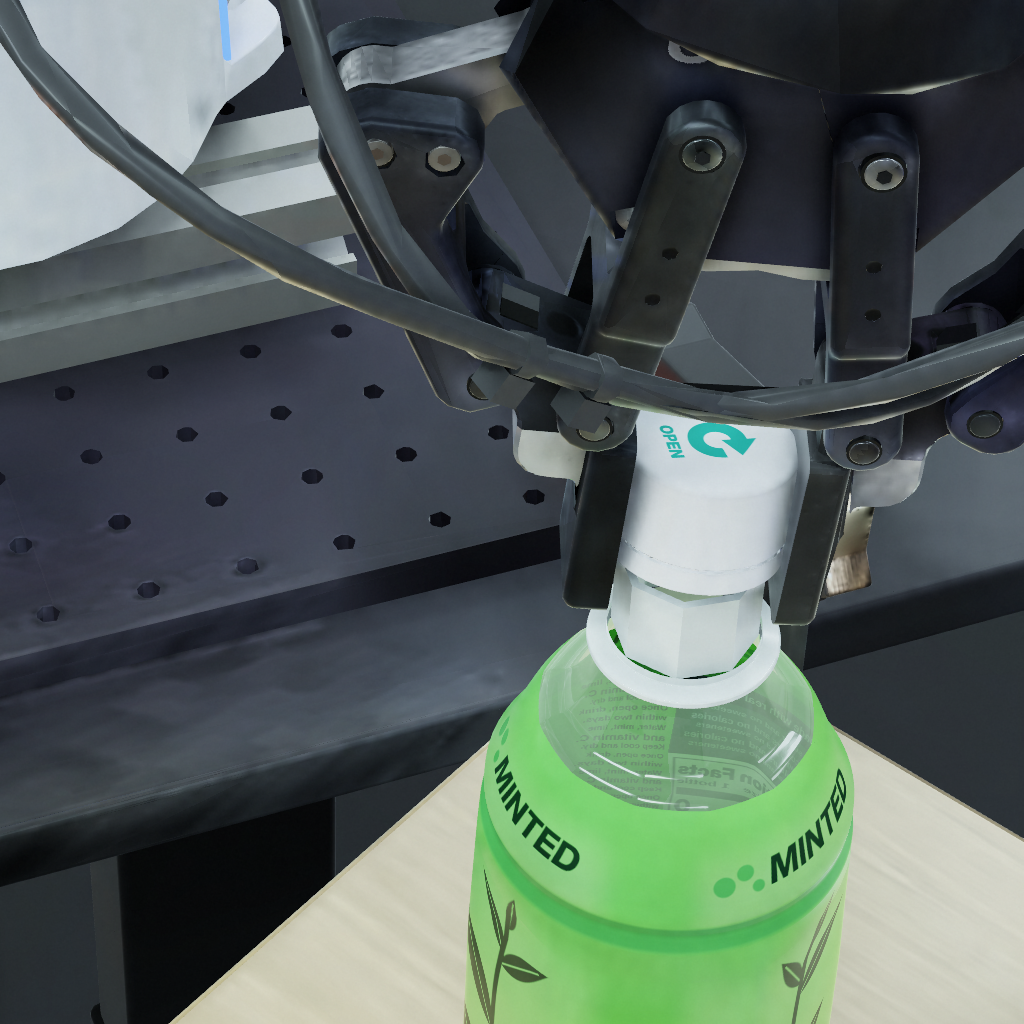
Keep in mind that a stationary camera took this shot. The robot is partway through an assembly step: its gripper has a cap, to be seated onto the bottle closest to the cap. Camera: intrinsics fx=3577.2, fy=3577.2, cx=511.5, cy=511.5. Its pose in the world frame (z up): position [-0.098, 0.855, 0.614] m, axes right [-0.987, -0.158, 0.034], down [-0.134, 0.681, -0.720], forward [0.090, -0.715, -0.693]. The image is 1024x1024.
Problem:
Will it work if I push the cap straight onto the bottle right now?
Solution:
Not yet. Swing the cap's tail end 3.3 deg left and 8.1 deg towards the camera, pivoting on its bottom. Then push it straight on.
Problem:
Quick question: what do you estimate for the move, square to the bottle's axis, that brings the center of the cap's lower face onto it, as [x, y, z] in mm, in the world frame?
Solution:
[0.0, 0.2, 0.0]
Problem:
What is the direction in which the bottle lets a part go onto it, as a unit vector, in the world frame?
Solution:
[0.00, 0.00, -1.00]
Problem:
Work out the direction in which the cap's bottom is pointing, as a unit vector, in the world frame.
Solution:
[0.05, 0.14, -0.99]
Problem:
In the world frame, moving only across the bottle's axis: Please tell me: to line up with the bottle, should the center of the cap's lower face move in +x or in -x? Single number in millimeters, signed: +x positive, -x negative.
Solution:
0.0
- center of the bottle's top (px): [692, 555]
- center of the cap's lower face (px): [693, 541]
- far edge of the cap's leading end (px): [697, 489]
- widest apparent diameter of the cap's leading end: 182 px
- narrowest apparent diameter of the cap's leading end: 106 px
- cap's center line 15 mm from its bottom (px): [706, 467]
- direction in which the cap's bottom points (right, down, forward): [-0.11, 0.80, 0.59]
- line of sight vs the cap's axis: 54.0 deg
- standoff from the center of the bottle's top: 2.9 mm
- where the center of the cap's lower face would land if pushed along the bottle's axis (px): [692, 554]
